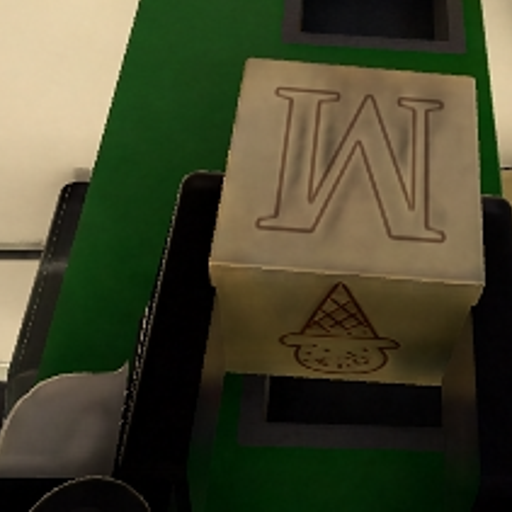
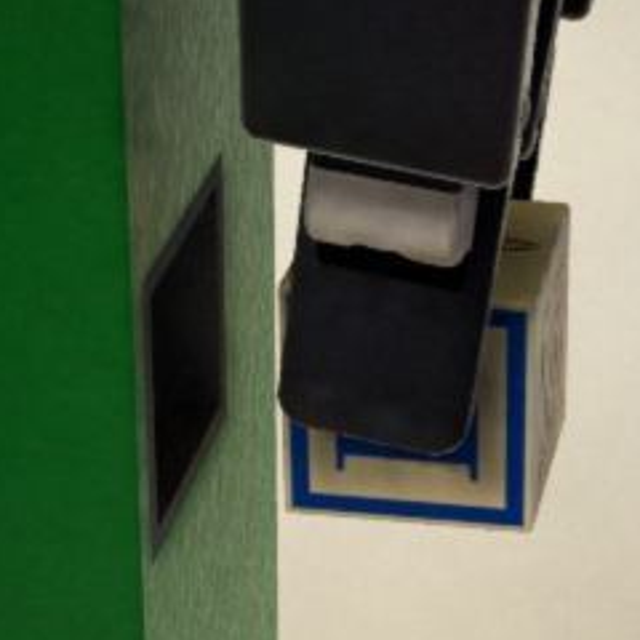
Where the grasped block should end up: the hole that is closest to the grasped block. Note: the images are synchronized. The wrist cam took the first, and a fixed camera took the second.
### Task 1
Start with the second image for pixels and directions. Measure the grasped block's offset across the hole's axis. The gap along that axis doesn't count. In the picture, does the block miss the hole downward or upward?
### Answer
It misses upward in the picture.
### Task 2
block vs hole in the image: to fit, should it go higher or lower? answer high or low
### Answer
low
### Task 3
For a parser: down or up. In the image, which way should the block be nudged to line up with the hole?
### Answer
down
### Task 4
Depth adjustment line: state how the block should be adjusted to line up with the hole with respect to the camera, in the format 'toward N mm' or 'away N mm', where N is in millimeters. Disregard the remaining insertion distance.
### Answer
toward 5.2 mm
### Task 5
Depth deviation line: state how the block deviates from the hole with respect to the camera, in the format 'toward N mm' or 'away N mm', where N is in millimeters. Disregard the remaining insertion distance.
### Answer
away 5.2 mm
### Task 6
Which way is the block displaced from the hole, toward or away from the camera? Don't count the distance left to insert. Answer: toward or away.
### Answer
away
